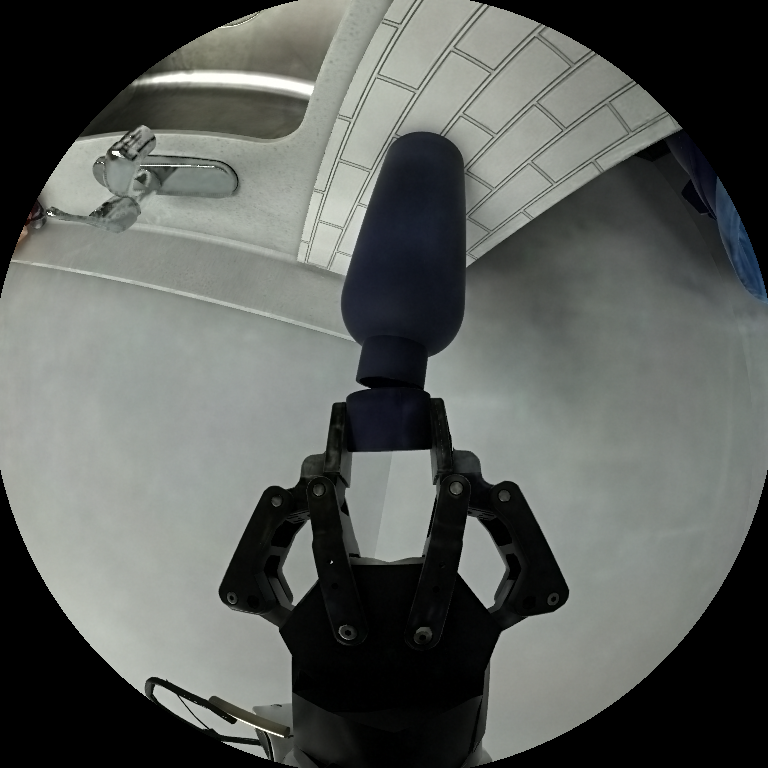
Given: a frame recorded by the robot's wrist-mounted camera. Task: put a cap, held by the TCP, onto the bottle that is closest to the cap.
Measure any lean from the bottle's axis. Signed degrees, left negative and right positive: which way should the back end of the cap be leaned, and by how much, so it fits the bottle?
-11°

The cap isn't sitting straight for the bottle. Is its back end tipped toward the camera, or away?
Toward

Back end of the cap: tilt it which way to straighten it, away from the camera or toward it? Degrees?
Away from the camera, 2°

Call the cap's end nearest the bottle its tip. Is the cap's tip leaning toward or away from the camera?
It's leaning away from the camera.
